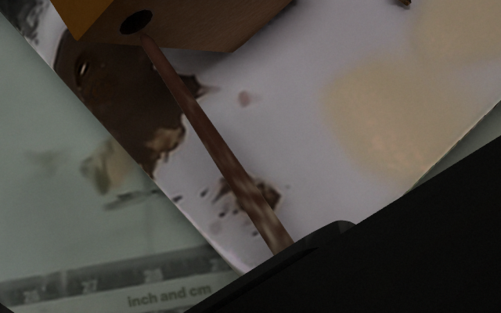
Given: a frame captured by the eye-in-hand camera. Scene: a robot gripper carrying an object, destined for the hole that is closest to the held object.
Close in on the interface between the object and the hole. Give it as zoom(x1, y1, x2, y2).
zoom(80, 0, 220, 140)
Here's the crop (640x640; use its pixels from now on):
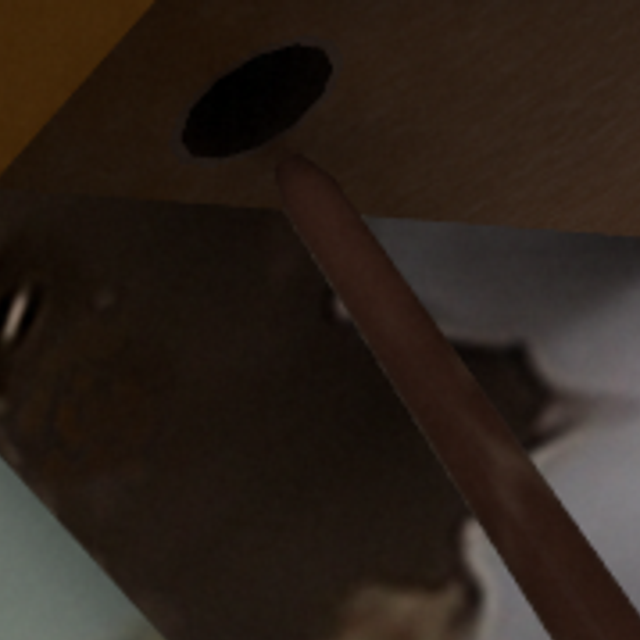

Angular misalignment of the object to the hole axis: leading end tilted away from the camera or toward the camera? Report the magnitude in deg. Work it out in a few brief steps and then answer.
Leading end at (287, 162)
20 mm back along its center line: (497, 480)
If it were straight, that would be at (494, 473)
The difference has a component of 8.5 px away from the camera
At about 5.59 px/mm, that's 8.5 / 5.59 = 1.5 mm
Its back end leans asin(1.5 / 20) = 4° that way, so its leading end points toward the camera
Answer: Toward, 4°

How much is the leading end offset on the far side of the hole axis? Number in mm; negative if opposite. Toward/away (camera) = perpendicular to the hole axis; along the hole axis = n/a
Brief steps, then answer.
Leading end at (287, 162), hole at (257, 102)
Gap along the axis ≈ 0.8 mm
Pushed straight in, it lands at (279, 151)
Its miss has a component of 52.7 px away from the camera
Scale that way ≈ 8.9 px/mm
Offset = 52.7 / 8.9 = 5.9 mm
Answer: 5.9

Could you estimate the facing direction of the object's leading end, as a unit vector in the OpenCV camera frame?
[-0.55, -0.83, 0.07]

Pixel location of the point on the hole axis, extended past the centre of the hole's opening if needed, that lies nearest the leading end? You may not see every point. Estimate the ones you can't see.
(265, 115)

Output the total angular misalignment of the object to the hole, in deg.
4°
